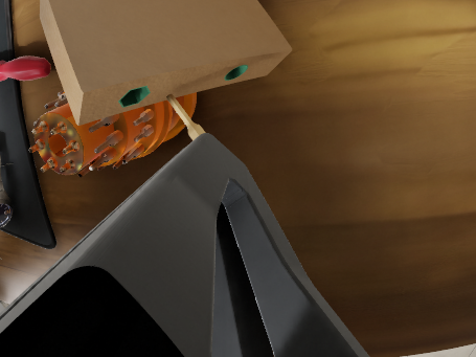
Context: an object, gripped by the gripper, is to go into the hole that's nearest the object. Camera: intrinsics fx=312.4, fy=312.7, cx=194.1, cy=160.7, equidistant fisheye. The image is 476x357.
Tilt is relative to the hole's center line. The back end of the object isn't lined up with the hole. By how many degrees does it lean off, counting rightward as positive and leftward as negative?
+9°
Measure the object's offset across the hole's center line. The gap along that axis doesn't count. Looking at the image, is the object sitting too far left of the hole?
No
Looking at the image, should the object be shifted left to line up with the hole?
Yes
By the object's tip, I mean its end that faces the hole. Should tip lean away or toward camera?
away
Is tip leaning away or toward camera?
toward
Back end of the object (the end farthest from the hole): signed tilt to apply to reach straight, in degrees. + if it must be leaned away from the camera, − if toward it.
-9°
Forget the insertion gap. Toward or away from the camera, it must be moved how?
Toward the camera
